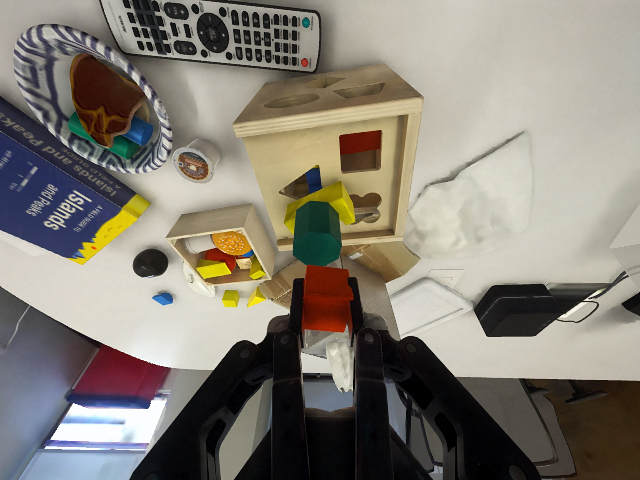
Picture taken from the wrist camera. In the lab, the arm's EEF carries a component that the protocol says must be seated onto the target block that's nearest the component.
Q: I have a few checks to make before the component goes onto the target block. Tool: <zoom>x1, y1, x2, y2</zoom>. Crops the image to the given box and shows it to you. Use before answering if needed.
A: <zoom>250, 210, 390, 350</zoom>
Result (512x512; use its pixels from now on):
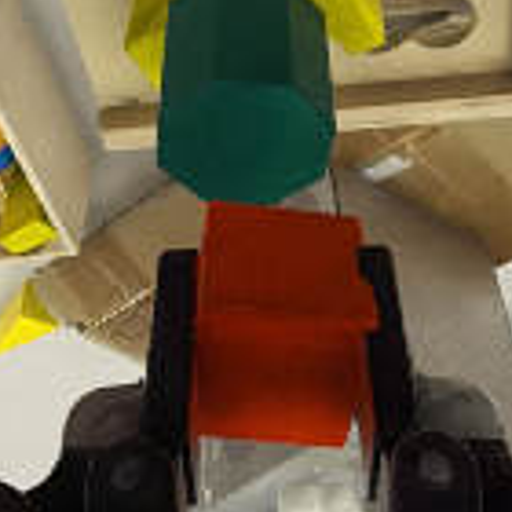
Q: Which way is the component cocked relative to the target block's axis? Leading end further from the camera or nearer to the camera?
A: further
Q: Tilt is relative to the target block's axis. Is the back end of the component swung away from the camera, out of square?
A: No
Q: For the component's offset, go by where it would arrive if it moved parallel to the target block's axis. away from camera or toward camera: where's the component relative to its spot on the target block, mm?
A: away from camera, 2.3 mm
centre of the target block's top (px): (244, 149)
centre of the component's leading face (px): (272, 268)
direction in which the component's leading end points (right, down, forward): [-0.01, -0.50, 0.86]
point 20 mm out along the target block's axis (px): (242, 223)
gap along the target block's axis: 29.1 mm
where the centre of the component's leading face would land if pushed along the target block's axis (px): (272, 157)
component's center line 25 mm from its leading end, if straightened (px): (273, 388)
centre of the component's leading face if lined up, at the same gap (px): (241, 260)
